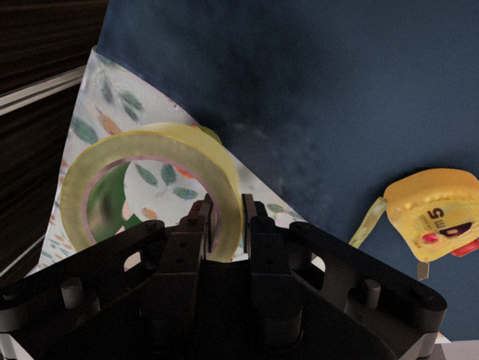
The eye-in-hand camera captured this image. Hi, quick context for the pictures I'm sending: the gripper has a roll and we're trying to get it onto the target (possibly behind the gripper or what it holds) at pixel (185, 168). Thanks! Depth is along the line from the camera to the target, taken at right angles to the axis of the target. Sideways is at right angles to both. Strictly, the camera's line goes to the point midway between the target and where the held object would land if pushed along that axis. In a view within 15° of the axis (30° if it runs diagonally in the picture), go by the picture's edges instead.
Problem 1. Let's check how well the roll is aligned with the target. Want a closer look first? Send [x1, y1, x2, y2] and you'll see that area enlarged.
[40, 90, 260, 310]
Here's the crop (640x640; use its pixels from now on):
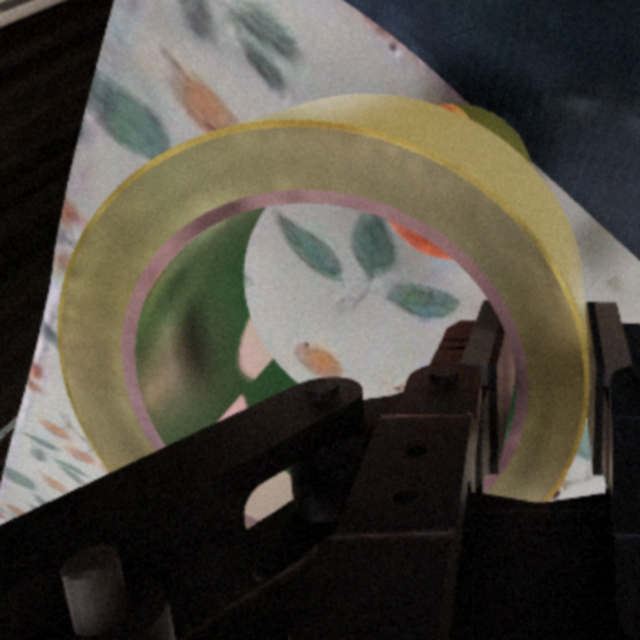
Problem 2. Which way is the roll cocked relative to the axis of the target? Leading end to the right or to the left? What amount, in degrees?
left, 1°
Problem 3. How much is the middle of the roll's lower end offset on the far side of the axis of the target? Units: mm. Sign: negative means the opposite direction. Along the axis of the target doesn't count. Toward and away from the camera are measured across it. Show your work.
Leading end at (387, 295), target at (424, 227)
Gap along the axis ≈ 27.8 mm
Pushed straight on, it lands at (431, 233)
Its miss has a component of 0.8 px further from the camera
Scale that way ≈ 2.38 px/mm
Offset = 0.8 / 2.38 = 0.3 mm
=> 0.3
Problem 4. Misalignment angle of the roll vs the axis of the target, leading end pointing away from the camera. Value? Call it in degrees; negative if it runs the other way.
26
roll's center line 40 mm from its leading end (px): (340, 368)
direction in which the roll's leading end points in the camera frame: [-0.02, -0.33, 0.94]
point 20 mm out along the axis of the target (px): (393, 270)
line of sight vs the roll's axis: 26°
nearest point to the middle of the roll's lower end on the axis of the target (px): (379, 289)
